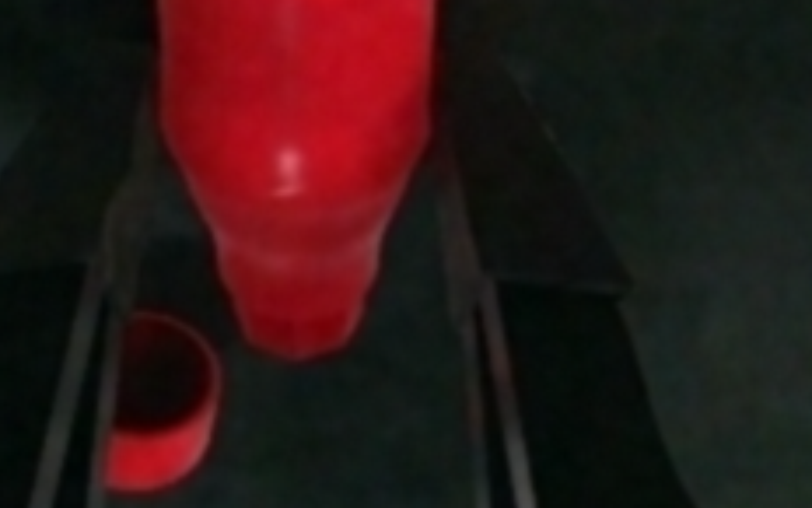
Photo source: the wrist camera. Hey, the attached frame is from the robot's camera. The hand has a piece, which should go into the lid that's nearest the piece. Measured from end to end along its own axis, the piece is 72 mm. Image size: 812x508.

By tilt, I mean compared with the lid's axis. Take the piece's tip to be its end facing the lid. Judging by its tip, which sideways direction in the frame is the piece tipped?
Right
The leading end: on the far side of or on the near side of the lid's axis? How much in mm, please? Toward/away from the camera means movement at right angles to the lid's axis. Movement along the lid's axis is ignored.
Far side, 2 mm
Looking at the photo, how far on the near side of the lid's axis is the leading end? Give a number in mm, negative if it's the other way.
-2
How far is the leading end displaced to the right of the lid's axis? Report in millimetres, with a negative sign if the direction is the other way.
18
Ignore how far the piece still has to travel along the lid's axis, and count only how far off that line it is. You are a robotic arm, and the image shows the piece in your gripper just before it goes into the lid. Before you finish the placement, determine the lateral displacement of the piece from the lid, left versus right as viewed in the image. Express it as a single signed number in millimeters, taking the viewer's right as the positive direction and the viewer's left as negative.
+18 mm
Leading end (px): (298, 309)
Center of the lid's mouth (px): (142, 372)
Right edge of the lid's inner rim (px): (208, 385)
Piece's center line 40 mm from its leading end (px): (297, 57)
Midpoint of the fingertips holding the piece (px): (295, 47)
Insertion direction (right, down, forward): [-0.20, 0.75, 0.64]
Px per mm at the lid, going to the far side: 6.4
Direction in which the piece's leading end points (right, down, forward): [-0.03, 0.76, 0.65]
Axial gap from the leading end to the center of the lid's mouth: 15 mm
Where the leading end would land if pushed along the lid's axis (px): (279, 384)
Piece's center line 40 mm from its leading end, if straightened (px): (362, 64)
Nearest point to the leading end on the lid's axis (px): (153, 294)
